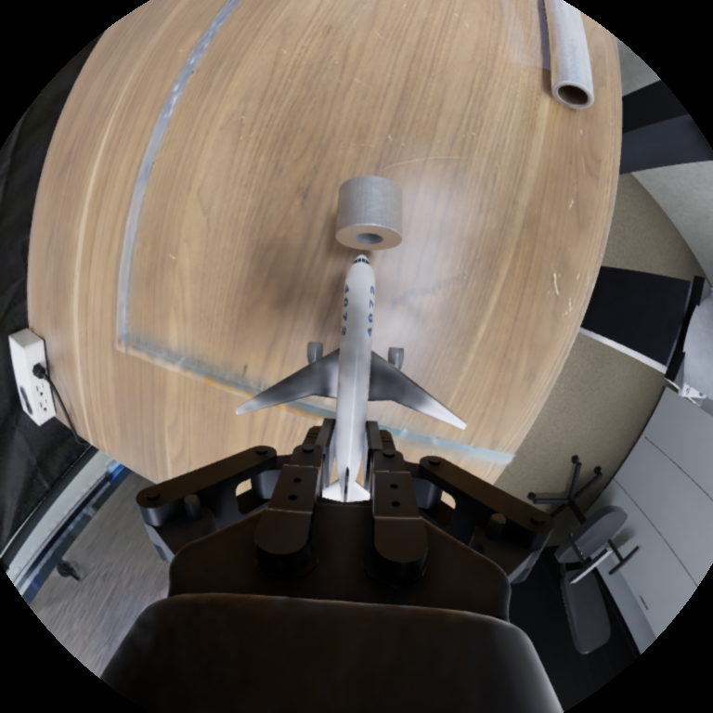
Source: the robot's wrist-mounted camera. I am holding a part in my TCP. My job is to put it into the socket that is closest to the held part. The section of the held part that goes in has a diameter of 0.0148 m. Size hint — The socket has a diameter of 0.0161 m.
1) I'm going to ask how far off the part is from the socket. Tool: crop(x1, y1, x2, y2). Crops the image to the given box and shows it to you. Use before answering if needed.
crop(250, 200, 420, 370)
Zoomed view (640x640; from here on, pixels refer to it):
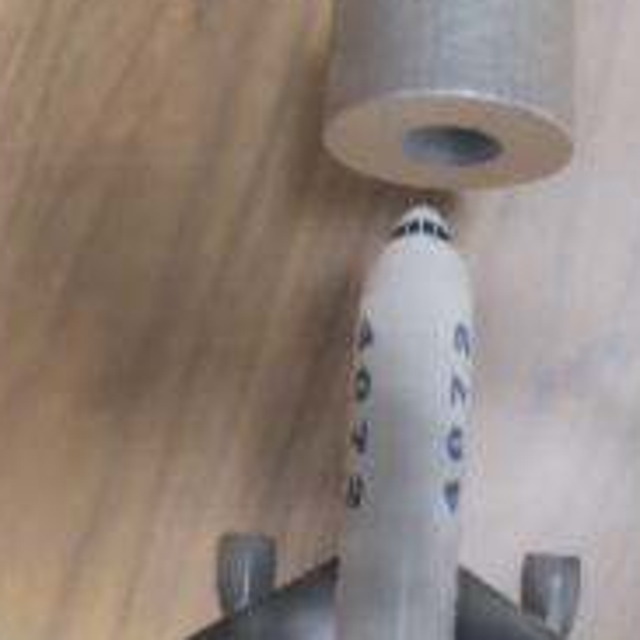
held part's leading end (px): (423, 206)
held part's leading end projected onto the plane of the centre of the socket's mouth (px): (426, 144)
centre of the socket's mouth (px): (448, 147)
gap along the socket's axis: 10.0 mm
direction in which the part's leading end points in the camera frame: [0.07, -1.00, -0.01]
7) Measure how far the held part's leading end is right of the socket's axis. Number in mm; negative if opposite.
-3.2
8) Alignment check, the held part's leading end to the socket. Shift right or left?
right
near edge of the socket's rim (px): (450, 125)
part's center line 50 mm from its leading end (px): (400, 547)
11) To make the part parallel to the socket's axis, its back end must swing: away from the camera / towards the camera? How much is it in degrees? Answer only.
away, 0.5°
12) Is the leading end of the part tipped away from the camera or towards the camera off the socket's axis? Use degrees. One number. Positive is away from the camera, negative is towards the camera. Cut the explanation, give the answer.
0.5
